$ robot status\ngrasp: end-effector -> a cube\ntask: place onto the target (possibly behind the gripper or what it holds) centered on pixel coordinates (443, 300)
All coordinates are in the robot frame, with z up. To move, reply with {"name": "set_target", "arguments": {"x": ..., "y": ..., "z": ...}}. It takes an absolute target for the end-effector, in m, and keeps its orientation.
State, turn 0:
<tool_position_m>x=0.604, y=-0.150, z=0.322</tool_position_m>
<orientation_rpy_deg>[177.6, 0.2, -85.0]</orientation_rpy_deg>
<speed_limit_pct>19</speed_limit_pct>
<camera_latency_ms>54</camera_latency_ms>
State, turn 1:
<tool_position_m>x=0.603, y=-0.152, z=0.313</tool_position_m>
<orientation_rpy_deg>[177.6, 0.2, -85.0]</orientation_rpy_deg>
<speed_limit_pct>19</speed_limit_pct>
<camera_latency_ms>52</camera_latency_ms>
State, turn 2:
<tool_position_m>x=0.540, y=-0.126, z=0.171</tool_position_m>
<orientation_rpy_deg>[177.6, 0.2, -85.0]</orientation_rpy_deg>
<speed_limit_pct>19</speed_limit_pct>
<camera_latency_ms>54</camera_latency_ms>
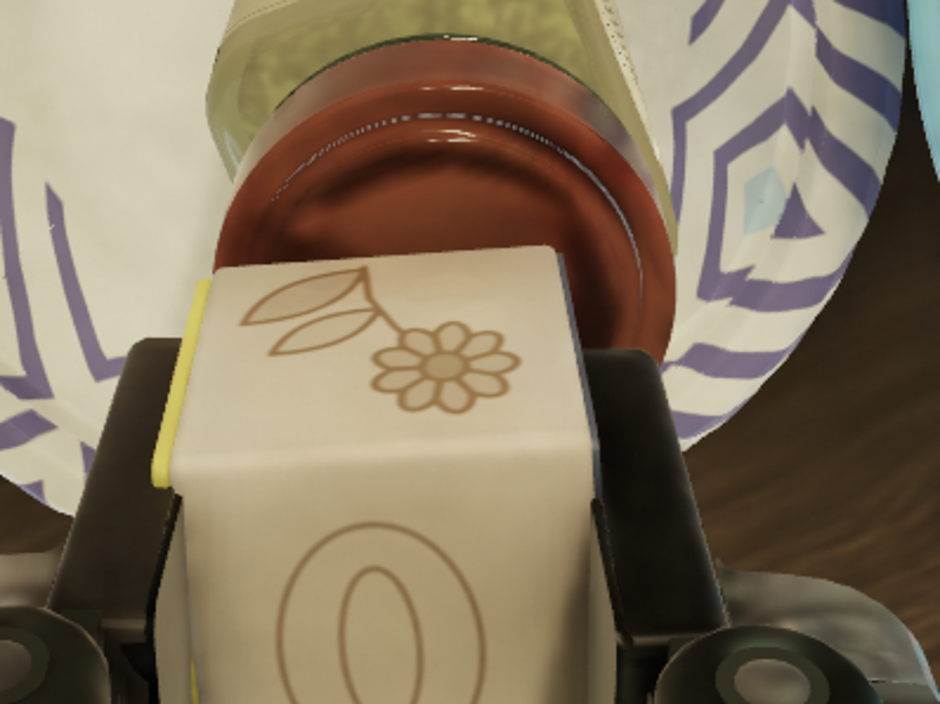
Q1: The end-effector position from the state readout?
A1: x=0.540, y=-0.126, z=0.171

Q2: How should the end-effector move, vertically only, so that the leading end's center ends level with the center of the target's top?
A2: {"name": "set_target", "arguments": {"x": 0.540, "y": -0.126, "z": 0.150}}

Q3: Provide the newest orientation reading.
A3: [177.6, 0.2, -85.0]

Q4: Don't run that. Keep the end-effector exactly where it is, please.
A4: {"name": "set_target", "arguments": {"x": 0.540, "y": -0.126, "z": 0.171}}
